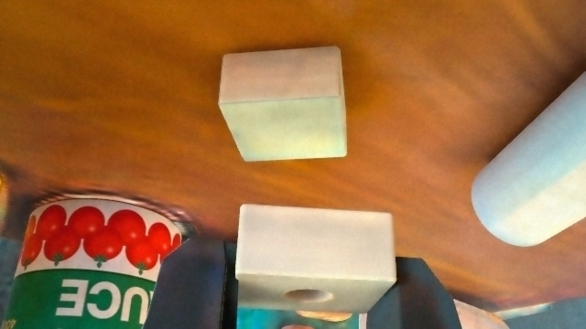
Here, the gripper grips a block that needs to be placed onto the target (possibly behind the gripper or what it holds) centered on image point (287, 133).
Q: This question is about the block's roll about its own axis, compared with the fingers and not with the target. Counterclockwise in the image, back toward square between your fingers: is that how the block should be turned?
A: No

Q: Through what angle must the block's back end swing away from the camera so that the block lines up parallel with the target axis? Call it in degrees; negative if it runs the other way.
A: 0

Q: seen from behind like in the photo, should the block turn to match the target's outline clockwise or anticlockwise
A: anticlockwise

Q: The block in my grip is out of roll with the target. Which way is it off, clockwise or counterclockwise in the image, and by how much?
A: Clockwise, by 12°.

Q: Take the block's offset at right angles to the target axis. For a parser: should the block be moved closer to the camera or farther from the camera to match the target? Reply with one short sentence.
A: It should be moved farther from the camera.

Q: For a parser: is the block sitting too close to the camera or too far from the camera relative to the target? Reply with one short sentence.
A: It is too close to the camera.
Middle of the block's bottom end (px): (309, 232)
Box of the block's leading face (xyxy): [240, 202, 394, 256]
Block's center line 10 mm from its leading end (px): (309, 275)
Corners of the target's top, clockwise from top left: (216, 103), (341, 96), (347, 158), (243, 162)
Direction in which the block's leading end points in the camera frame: [0.03, -0.89, 0.46]
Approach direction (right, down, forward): [0.02, -0.89, 0.46]
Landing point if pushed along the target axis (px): (310, 124)
